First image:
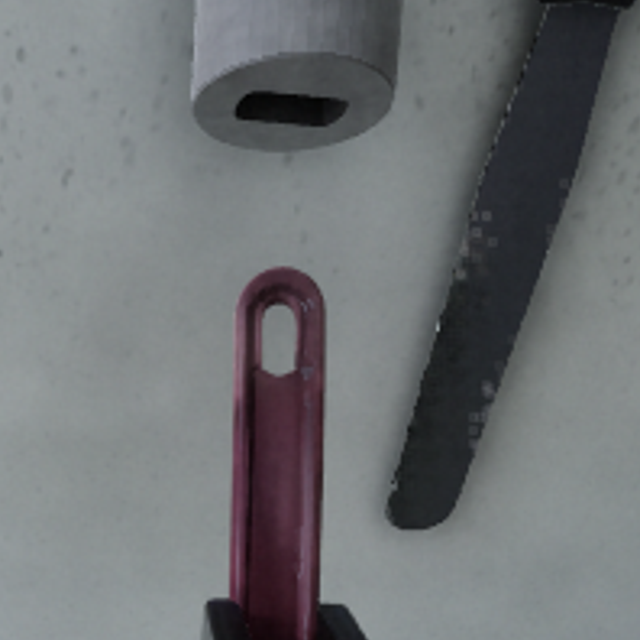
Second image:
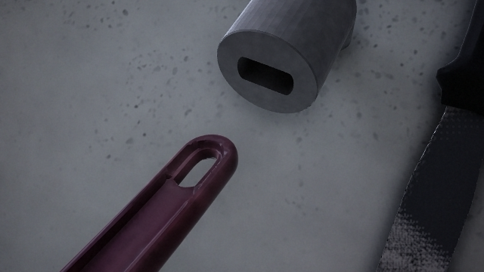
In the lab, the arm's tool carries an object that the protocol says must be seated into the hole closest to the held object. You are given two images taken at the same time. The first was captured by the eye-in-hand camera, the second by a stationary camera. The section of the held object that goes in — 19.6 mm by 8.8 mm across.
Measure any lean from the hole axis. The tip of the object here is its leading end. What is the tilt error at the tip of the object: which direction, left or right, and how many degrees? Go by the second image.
Right, 7°
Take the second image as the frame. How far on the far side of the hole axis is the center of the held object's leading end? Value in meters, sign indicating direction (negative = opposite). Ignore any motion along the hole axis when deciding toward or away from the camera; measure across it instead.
-0.0001
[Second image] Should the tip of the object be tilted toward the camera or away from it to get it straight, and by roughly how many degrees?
Toward the camera, 15°
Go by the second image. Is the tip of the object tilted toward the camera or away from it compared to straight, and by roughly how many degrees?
Away from the camera, 15°
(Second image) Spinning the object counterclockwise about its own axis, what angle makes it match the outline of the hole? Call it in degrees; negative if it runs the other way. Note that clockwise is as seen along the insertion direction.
-13
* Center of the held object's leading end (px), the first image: (279, 272)
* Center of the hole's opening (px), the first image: (290, 109)
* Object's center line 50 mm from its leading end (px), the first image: (277, 491)
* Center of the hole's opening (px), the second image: (264, 76)
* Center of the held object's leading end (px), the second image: (223, 142)
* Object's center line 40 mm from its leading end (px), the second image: (150, 228)
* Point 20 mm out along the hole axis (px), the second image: (241, 114)
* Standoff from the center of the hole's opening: 0.0333 m
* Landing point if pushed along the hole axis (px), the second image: (264, 76)
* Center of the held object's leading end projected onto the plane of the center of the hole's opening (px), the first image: (290, 109)
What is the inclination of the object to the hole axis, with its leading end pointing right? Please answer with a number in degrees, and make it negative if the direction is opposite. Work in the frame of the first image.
-3
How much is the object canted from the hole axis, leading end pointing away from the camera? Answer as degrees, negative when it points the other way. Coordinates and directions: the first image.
16
